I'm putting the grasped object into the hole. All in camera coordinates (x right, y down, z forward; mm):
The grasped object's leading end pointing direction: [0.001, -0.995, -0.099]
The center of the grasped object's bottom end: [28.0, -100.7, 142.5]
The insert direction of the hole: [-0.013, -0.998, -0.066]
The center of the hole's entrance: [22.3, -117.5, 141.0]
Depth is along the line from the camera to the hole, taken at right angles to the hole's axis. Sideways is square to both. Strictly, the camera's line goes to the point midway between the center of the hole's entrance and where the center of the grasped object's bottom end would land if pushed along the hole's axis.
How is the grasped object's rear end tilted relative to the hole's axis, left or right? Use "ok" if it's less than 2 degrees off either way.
ok

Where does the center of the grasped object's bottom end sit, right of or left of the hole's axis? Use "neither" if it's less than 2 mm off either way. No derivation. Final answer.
right

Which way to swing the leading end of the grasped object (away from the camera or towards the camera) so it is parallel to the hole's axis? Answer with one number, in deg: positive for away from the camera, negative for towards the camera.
+2

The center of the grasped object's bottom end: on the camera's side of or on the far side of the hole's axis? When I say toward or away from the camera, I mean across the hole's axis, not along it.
far side
